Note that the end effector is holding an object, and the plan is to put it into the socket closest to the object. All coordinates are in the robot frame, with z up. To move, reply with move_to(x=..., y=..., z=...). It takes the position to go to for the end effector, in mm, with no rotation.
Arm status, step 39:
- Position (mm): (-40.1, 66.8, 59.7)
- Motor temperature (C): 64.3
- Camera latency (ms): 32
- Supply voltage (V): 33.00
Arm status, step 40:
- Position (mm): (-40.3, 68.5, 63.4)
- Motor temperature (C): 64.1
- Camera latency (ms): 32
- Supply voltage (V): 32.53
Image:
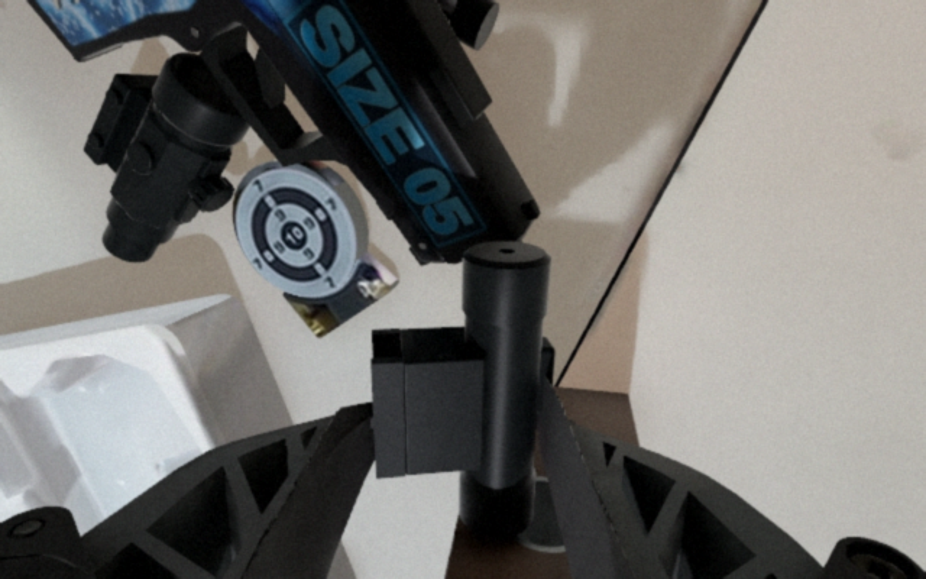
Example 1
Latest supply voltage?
32.53 V
